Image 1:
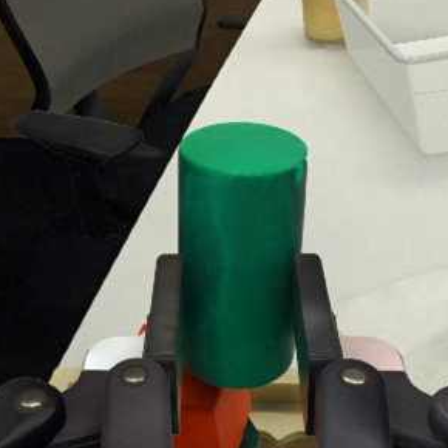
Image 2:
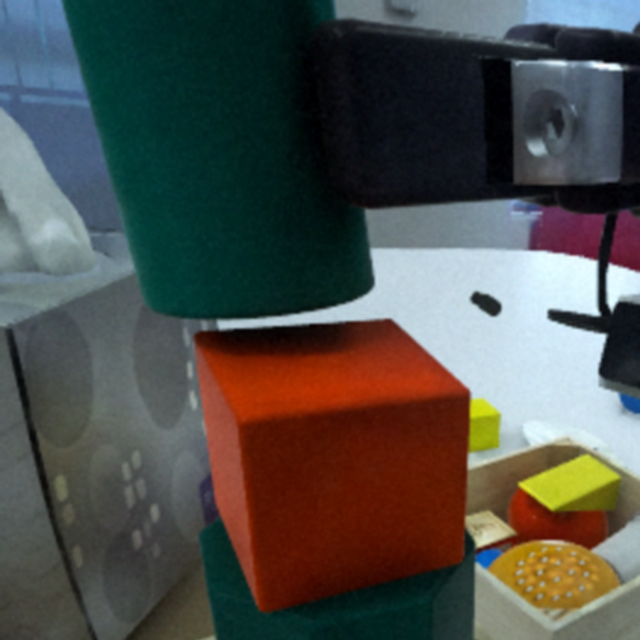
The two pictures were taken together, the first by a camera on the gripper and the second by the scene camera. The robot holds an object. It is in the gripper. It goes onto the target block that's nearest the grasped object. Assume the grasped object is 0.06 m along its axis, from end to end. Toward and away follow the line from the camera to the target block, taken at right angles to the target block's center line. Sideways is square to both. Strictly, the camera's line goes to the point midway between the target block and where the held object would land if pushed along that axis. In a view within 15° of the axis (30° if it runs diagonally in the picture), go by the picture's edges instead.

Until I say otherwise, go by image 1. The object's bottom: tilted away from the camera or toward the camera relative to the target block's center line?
toward
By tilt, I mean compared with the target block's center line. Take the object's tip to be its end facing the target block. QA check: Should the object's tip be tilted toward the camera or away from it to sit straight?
The tip should be tilted 2° away from the camera.
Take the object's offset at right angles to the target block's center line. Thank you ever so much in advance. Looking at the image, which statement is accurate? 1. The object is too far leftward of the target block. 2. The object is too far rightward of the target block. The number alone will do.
2
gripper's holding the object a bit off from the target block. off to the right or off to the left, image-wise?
to the right
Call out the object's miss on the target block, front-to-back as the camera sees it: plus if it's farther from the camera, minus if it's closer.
-3.2 mm
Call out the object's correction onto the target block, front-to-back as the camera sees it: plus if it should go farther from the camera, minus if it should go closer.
+3.2 mm
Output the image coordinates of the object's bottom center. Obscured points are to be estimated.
(236,349)
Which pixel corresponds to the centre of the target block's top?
(175,362)
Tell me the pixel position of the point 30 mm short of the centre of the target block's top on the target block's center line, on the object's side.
(157,274)
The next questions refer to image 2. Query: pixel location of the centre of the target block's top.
(329,357)
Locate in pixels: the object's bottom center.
(266,296)
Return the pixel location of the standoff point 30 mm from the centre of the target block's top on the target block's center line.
(318,116)
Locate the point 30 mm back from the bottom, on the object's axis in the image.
(218,63)
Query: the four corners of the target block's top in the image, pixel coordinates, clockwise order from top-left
(189,327), (392,315), (475,388), (238,417)
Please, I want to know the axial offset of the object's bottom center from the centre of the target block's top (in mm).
3.5 mm
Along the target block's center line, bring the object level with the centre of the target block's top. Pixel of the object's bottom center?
(268,319)
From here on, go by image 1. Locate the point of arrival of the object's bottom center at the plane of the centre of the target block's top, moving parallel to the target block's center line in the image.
(237,359)
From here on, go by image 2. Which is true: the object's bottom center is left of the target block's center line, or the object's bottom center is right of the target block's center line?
left
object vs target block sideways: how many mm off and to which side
7.6 mm, left
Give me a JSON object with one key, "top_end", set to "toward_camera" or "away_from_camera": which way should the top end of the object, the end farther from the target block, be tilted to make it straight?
{"top_end": "toward_camera"}
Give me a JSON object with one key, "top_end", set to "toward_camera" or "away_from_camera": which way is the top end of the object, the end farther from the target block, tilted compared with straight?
{"top_end": "away_from_camera"}
